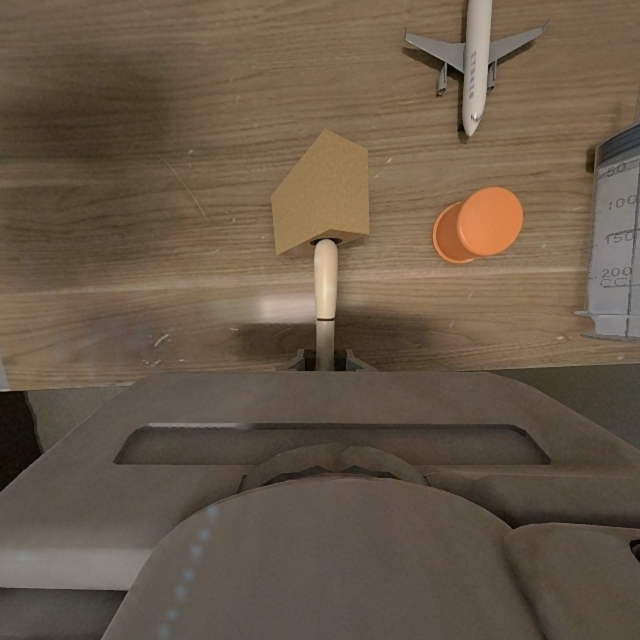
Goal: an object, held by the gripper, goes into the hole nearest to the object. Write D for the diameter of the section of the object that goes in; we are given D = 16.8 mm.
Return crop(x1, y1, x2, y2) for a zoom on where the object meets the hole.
crop(270, 210, 400, 340)
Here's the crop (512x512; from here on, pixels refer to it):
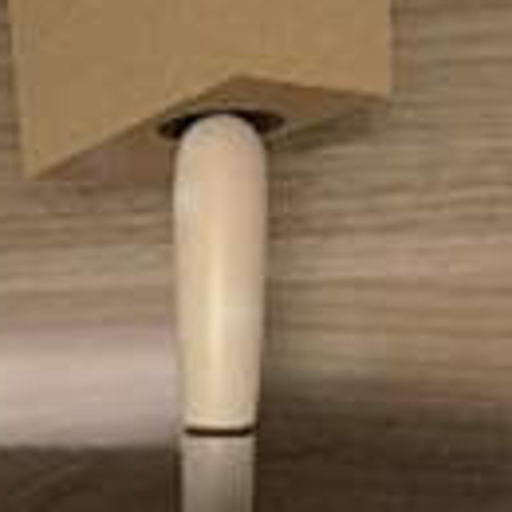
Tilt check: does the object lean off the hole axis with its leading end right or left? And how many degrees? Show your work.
Leading end at (221, 116)
50 mm back along its center line: (218, 398)
If it were straight, that would be at (236, 398)
The difference has a component of 18.2 px left
At about 5.37 px/mm, that's 18.2 / 5.37 = 3.4 mm
Its tail end leans asin(3.4 / 50) = 4° that way, so its leading end points right
Final answer: 4° right
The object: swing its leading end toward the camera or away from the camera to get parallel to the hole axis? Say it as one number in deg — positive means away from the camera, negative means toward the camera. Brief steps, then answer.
If it were straight, the object would be seen about 76° from end-on
It's seen about 78° from end-on
Its tail end leans 78 - 76 = 2° away from the camera, so its leading end points toward the camera
Final answer: +2
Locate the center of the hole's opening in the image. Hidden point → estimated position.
(220, 126)
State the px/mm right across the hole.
5.2
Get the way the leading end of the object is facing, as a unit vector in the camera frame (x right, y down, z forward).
[0.01, -0.99, -0.17]
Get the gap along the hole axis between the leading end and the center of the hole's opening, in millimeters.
1.6
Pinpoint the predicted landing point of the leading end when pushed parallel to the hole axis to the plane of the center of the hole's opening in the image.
(221, 107)
